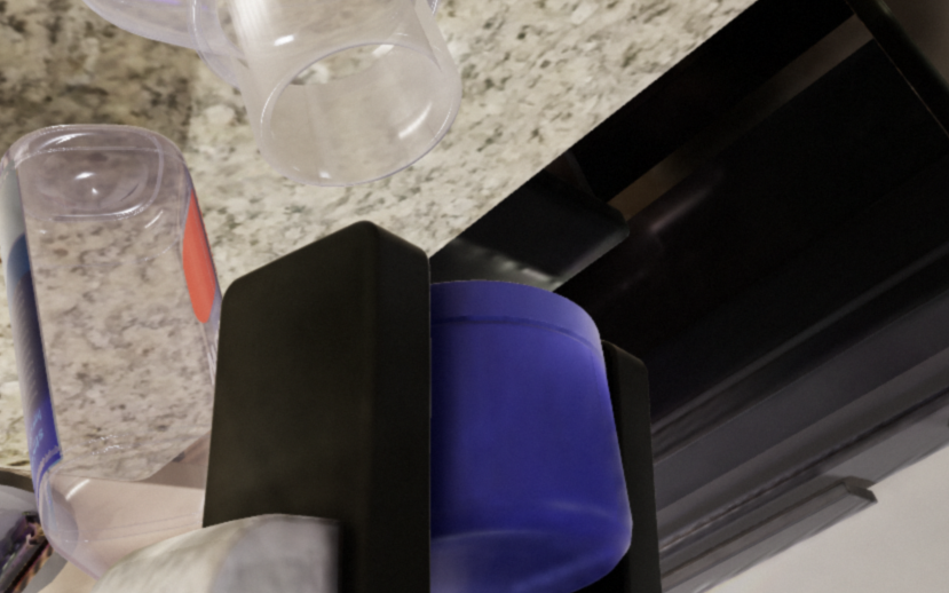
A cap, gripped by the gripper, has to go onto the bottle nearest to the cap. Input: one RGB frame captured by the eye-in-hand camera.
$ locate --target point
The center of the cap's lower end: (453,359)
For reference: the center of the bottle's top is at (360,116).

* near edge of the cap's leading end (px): (426,282)
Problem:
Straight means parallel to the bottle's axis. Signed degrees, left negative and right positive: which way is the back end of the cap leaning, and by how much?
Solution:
-12°
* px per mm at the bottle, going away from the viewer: 5.7
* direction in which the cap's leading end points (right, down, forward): [-0.11, -0.86, 0.49]
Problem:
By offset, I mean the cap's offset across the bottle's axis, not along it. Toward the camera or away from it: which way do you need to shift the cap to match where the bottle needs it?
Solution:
Toward
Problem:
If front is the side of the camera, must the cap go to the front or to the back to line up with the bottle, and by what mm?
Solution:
To the front, 2 mm.
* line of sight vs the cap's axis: 61°
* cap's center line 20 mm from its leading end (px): (474,543)
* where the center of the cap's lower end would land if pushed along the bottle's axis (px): (365,124)
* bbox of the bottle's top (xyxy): [253, 33, 462, 187]
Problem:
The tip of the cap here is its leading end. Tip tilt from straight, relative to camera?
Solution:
2° away from the camera.
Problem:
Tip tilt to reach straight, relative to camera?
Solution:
2° toward the camera.
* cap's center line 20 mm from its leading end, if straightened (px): (518,535)
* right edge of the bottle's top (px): (461,79)
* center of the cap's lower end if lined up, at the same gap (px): (449,353)
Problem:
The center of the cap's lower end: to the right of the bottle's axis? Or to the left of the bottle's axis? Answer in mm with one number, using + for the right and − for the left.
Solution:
0
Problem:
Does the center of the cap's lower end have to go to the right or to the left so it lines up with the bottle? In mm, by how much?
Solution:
0 mm
